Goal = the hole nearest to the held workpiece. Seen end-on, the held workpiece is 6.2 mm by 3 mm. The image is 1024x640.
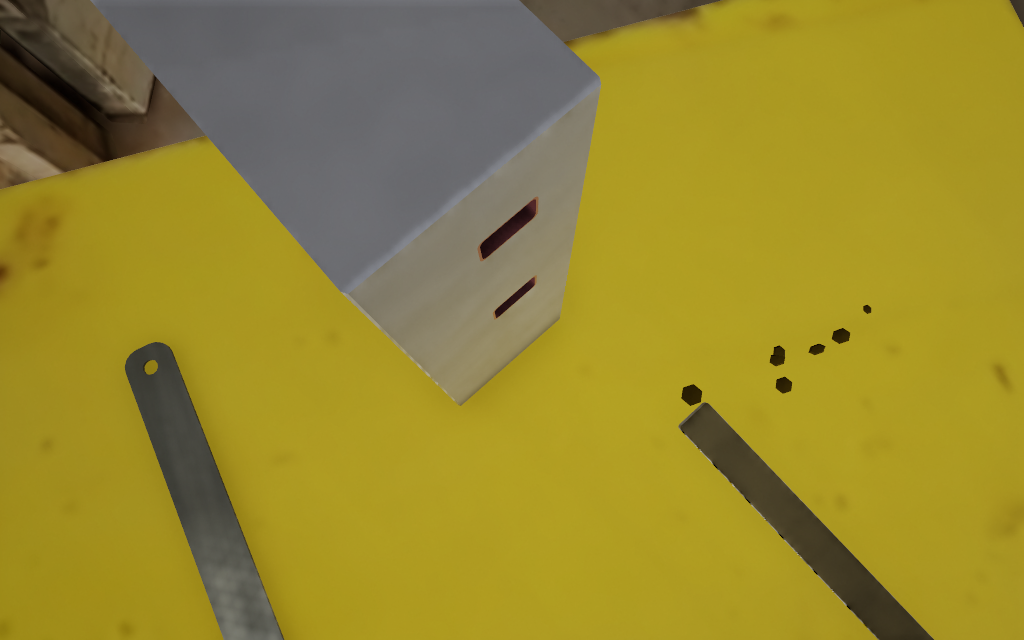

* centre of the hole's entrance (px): (515, 297)
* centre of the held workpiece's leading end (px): (691, 414)
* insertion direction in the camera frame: [-0.66, -0.72, 0.19]
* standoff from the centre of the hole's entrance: 3.5 cm
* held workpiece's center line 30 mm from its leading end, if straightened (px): (830, 559)
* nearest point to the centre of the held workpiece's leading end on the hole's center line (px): (653, 447)
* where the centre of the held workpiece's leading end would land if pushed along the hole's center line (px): (548, 263)

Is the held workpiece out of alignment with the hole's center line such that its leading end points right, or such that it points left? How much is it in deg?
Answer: 0 degrees

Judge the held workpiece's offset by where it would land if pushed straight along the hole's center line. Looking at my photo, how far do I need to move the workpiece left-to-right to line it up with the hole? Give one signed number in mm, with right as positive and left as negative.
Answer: -8 mm

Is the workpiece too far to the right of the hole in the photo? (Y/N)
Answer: Y

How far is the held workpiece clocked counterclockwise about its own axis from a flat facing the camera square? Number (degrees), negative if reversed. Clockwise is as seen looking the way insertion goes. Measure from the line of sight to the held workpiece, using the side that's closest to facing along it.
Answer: -4

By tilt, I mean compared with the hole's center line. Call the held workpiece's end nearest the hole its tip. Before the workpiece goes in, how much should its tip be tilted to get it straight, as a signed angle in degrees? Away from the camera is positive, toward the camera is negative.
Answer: +5°

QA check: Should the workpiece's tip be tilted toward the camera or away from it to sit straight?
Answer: The tip should be tilted 5° away from the camera.

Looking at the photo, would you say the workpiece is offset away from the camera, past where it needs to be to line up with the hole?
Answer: No

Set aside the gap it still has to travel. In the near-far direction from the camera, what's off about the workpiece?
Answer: It's too near the camera.

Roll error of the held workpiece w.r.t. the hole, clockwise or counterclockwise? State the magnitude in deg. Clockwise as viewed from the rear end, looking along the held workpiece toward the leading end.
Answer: counterclockwise, 9 degrees
